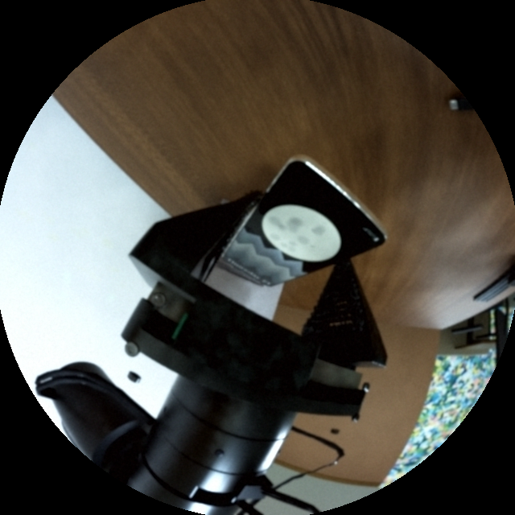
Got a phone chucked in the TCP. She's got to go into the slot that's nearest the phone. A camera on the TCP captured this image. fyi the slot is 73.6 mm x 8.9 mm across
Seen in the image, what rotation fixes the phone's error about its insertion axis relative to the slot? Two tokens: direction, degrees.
anticlockwise 6
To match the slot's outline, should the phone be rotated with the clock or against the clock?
against
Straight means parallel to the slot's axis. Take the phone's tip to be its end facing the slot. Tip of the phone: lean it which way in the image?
Right
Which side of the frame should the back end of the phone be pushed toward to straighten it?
Left
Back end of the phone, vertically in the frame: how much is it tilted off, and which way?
2°, up
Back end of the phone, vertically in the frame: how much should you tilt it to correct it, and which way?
2°, down
